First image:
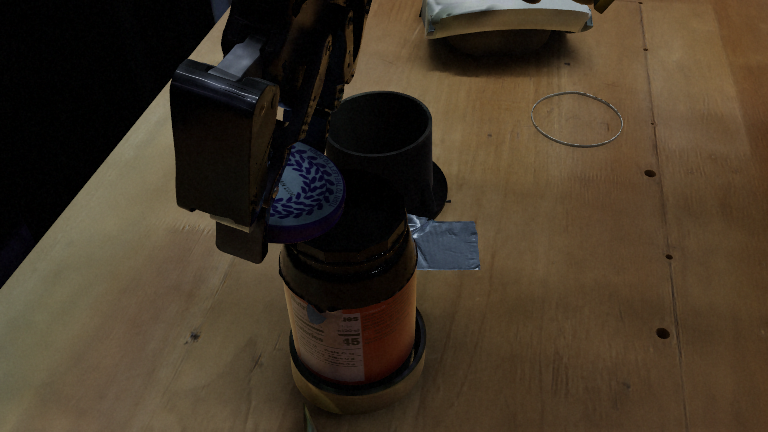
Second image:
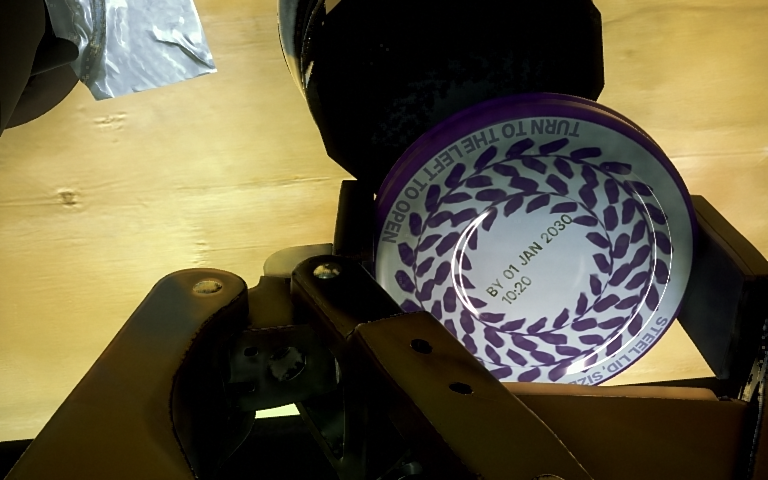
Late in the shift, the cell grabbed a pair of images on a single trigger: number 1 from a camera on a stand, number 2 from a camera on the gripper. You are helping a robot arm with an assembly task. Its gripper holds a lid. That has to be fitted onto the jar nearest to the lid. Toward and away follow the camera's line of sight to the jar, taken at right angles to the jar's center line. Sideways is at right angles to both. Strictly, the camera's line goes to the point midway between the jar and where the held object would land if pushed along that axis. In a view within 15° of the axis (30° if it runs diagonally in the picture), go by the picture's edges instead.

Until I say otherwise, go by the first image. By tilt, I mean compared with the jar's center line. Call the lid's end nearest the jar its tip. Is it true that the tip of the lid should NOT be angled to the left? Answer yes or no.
yes
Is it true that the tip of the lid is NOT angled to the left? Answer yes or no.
no
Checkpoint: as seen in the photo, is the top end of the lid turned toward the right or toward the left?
right
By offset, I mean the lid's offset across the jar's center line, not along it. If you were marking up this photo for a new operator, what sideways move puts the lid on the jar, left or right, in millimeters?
Right, 32.3 mm
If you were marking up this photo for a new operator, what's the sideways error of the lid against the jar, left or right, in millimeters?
Left, 32.3 mm
